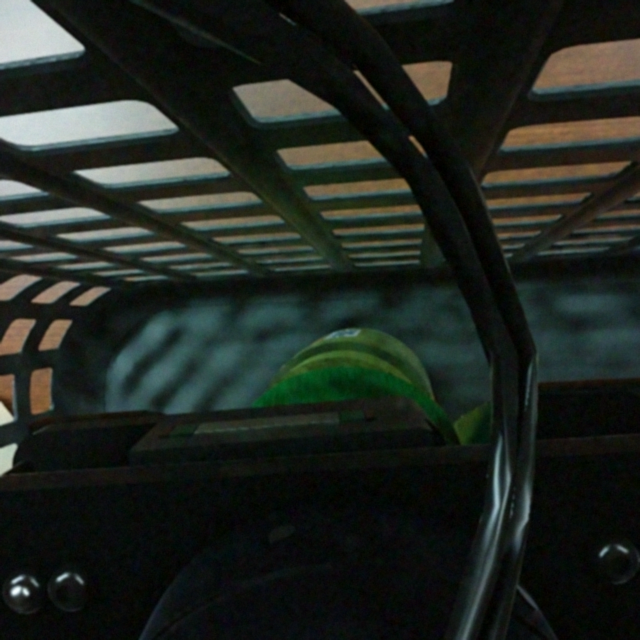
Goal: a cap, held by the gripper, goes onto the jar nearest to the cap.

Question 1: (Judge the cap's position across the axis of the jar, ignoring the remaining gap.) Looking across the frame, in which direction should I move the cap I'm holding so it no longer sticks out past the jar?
To the left.
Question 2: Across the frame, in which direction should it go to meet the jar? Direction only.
left
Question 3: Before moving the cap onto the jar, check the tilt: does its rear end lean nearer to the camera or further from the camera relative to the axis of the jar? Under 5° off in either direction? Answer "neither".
Further
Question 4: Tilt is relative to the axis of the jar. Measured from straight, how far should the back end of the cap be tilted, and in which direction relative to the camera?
13.9°, toward the camera
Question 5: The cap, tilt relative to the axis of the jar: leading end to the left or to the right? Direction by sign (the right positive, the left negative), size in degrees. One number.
-12.2
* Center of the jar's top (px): [339, 447]
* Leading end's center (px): [344, 473]
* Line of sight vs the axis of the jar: 18.2°
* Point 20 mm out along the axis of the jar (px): [332, 468]
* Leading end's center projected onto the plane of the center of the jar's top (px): [351, 448]
